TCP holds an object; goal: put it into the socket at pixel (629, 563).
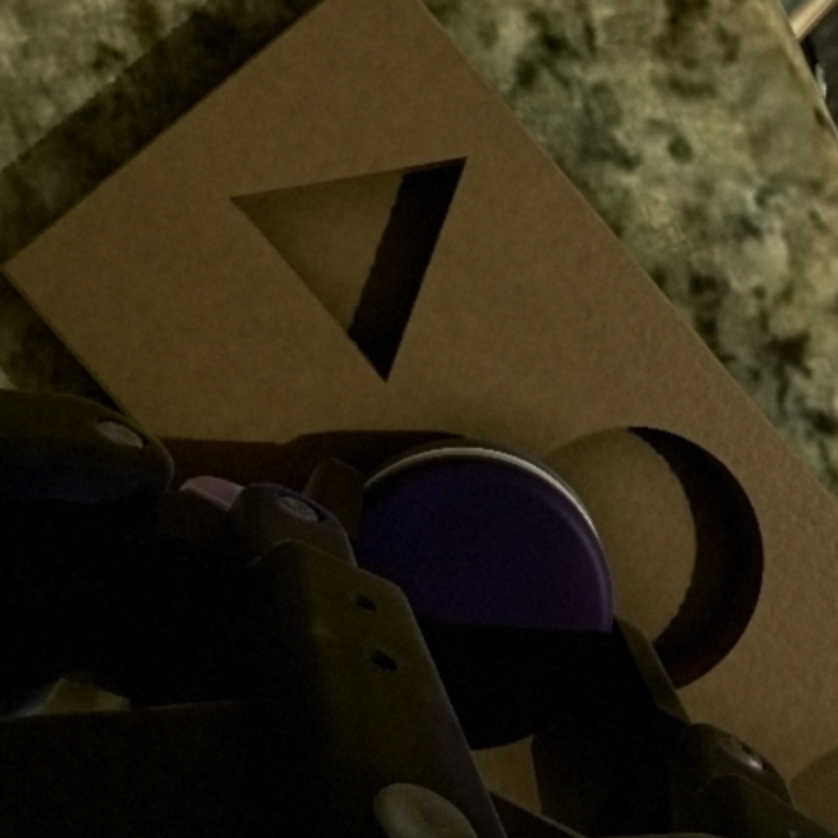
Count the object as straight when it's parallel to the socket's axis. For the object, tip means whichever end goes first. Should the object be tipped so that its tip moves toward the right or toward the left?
Its tip should move toward the left.
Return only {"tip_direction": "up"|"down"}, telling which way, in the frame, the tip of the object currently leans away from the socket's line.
{"tip_direction": "up"}
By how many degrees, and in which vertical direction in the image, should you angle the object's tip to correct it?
5° down
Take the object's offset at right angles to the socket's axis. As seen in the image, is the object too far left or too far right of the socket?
Too far left
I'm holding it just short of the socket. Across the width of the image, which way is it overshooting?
To the left.
